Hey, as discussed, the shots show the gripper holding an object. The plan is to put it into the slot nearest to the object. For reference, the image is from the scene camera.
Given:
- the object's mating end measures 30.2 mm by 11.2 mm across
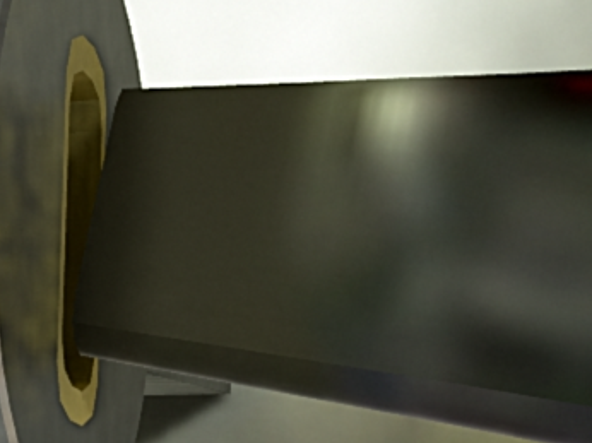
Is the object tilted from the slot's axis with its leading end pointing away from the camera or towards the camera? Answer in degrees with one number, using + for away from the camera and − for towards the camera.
-1

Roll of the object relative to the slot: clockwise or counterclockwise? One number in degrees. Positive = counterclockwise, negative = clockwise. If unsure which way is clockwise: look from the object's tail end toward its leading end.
-16

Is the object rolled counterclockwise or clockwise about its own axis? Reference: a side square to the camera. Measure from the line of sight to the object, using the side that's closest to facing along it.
clockwise

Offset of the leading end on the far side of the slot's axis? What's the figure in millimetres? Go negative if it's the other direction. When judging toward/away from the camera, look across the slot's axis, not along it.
0.2

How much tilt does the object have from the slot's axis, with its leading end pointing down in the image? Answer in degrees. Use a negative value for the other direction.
-7

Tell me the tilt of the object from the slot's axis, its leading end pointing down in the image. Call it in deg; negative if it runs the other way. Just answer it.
-7

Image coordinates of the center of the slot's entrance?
[82, 231]

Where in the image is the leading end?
[104, 222]

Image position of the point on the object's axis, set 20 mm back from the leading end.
[305, 236]

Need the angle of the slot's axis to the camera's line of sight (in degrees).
75

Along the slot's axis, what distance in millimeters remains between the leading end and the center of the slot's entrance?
2.2 mm

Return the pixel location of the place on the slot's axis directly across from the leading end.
[103, 230]

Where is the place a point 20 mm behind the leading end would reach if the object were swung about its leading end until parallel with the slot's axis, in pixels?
[306, 212]
